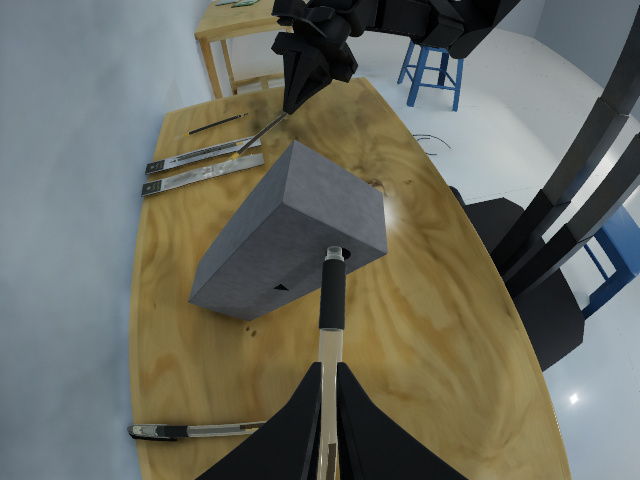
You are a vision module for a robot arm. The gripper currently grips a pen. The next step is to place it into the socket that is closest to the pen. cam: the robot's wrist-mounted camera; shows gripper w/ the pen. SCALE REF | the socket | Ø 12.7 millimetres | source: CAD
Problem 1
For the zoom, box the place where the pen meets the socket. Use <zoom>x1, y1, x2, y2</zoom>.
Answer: <zoom>250, 170, 390, 310</zoom>
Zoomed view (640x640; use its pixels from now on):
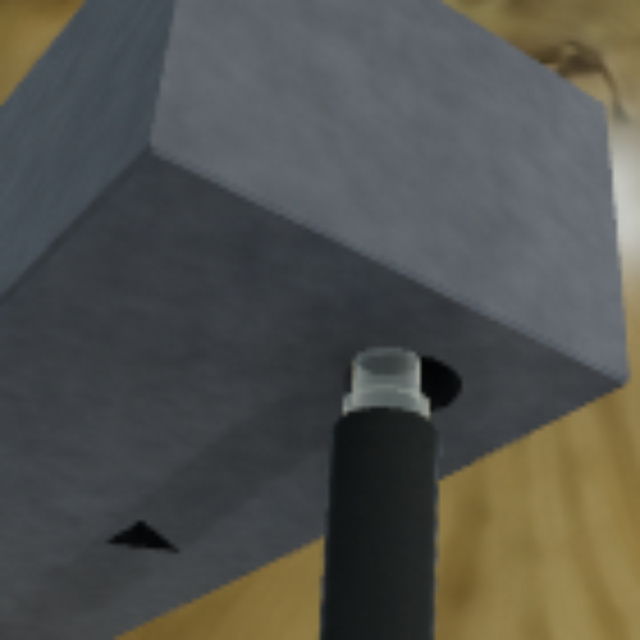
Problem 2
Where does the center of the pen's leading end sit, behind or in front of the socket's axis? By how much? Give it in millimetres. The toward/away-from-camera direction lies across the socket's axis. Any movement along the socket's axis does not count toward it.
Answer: In front, 7 mm
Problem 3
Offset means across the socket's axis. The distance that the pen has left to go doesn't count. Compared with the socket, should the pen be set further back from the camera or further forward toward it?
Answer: Further back
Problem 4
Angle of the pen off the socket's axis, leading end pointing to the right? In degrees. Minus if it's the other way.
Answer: 0.0
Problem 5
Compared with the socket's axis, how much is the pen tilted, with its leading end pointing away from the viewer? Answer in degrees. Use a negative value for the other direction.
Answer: -6.8
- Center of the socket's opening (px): [401, 385]
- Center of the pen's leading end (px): [387, 361]
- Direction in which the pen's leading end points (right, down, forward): [0.05, -0.90, 0.44]
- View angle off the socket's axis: 59.6 deg
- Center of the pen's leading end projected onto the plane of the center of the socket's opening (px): [388, 348]
